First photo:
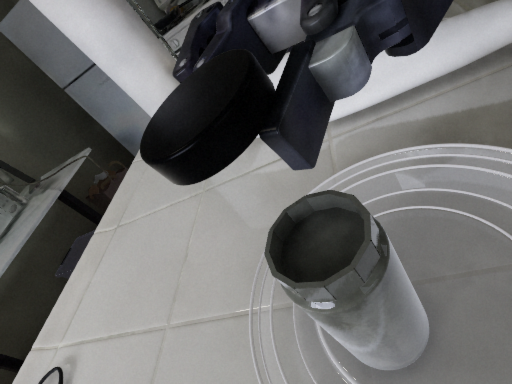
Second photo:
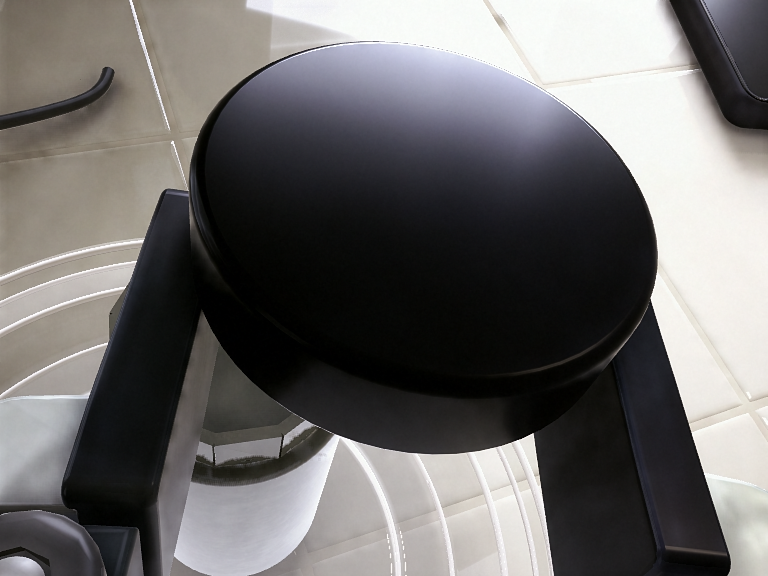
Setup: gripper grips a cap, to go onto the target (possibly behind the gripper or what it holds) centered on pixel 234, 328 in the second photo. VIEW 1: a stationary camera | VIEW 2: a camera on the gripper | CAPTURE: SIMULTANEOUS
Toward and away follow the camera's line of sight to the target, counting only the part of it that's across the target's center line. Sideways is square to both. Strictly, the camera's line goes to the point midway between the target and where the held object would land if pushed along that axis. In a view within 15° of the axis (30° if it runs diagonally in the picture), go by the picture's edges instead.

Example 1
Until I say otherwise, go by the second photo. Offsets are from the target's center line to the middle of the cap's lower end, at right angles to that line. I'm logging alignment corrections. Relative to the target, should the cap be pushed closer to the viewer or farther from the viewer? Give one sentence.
It should be pushed farther from the viewer.
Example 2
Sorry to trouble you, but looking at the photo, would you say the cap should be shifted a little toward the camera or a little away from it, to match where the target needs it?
away
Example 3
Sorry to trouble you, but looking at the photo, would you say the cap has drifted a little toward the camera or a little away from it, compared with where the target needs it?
toward
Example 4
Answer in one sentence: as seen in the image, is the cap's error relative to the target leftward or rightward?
Its error is rightward.
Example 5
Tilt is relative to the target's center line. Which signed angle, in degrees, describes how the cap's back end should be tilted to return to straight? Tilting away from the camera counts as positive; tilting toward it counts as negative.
-5°
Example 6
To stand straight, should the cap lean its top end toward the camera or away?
toward
